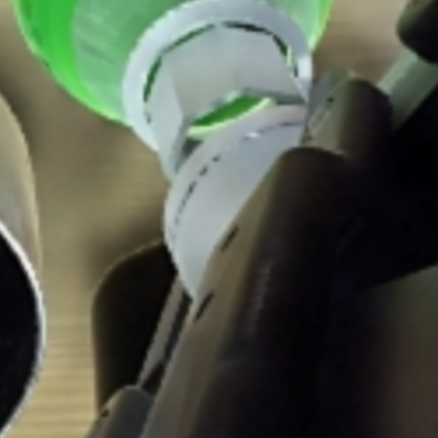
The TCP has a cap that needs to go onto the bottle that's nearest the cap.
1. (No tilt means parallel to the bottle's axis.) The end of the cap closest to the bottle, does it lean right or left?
It leans left.
